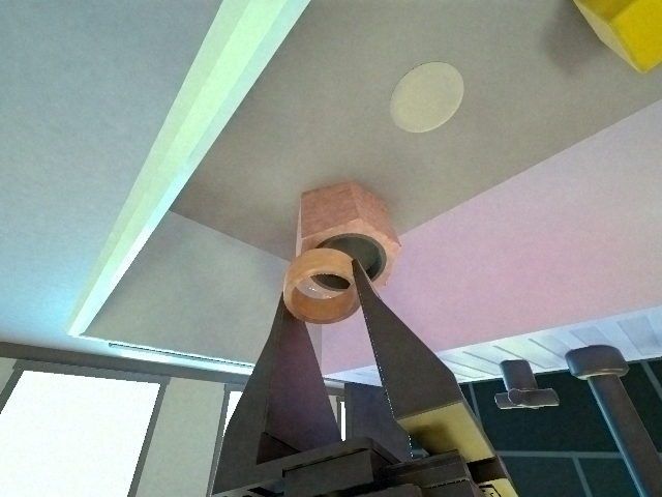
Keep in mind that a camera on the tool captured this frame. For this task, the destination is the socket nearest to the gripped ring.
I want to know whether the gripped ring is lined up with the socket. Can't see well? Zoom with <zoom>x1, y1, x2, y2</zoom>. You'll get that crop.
<zoom>220, 130, 440, 350</zoom>
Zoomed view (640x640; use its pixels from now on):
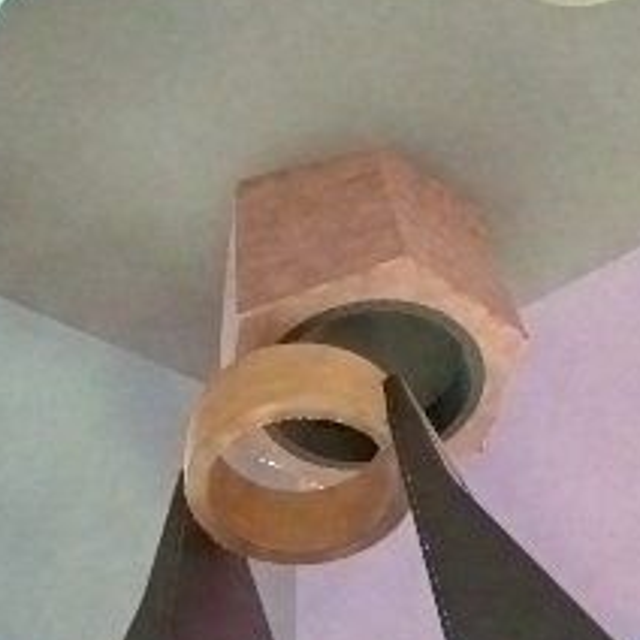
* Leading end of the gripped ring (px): (300, 429)
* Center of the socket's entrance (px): (370, 392)
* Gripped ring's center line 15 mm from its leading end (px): (302, 486)
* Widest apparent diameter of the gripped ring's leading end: 216 px
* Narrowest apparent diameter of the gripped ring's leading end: 162 px
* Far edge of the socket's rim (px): (377, 460)
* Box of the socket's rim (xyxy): [267, 311, 471, 462]
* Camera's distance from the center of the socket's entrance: 17.3 cm
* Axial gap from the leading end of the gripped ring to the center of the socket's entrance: 13.0 mm
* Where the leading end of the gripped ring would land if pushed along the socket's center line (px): (295, 382)
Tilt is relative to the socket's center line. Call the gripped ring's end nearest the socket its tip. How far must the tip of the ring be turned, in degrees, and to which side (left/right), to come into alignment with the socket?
2 degrees, left
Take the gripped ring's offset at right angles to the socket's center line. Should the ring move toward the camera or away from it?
away
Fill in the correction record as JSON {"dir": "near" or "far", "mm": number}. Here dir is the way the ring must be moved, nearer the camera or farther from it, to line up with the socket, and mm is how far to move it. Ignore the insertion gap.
{"dir": "far", "mm": 5.7}
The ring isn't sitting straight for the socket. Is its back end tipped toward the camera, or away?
Toward
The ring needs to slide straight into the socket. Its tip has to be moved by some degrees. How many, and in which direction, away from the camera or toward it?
4 degrees, toward the camera.
